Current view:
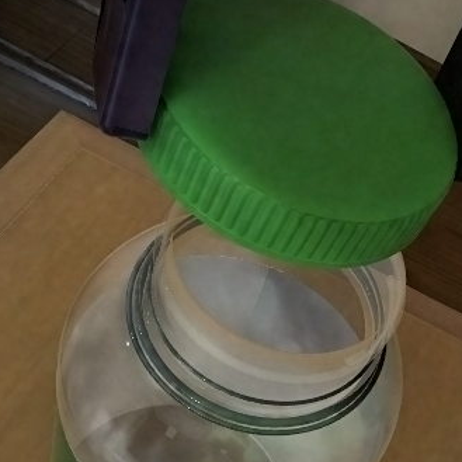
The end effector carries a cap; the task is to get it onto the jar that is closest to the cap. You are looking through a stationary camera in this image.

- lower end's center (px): (293, 136)
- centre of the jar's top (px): (292, 250)
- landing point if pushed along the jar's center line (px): (273, 187)
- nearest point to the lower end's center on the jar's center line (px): (314, 202)
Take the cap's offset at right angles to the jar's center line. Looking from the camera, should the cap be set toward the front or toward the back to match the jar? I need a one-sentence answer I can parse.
It should be set toward the front.
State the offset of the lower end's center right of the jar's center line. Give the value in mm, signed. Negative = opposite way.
-8.1
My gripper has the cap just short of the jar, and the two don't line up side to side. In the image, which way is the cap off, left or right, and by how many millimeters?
Left, 8.1 mm
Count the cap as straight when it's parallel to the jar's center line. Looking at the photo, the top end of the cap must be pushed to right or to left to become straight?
left
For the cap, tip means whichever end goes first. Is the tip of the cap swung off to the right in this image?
No.
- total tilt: 4°
